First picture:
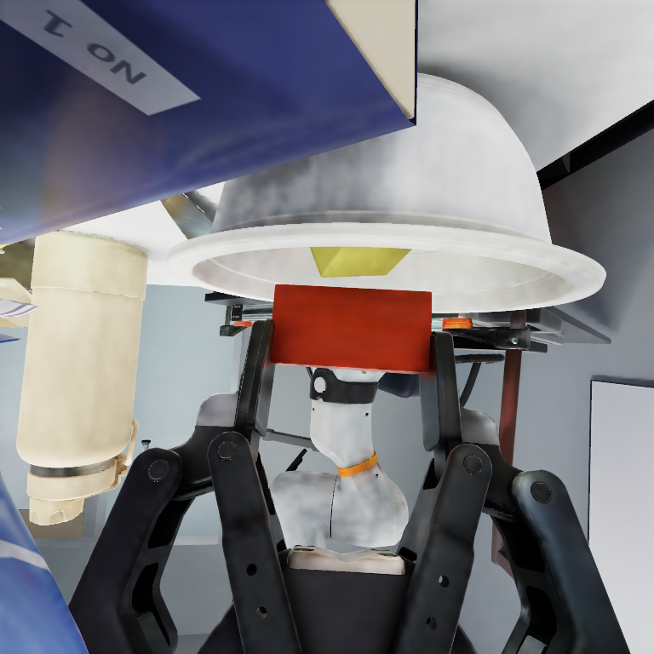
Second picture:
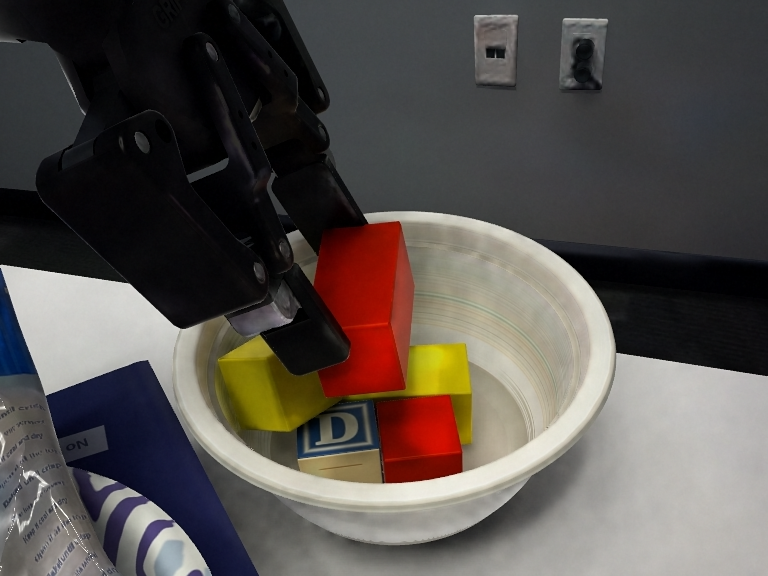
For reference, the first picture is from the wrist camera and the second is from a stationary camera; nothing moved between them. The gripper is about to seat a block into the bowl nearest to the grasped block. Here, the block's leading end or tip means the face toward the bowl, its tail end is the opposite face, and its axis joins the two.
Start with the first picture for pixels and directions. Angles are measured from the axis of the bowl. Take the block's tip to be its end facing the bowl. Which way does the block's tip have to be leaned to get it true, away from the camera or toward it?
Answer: Toward
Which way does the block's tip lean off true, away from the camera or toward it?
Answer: Away
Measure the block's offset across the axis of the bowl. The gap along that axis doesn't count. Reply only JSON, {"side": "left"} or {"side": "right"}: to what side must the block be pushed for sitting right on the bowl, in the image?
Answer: {"side": "right"}
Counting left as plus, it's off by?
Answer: 6.8 mm
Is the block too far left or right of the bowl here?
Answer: left
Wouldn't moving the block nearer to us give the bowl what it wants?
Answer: No
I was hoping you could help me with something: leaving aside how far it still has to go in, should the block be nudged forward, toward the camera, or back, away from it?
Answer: back
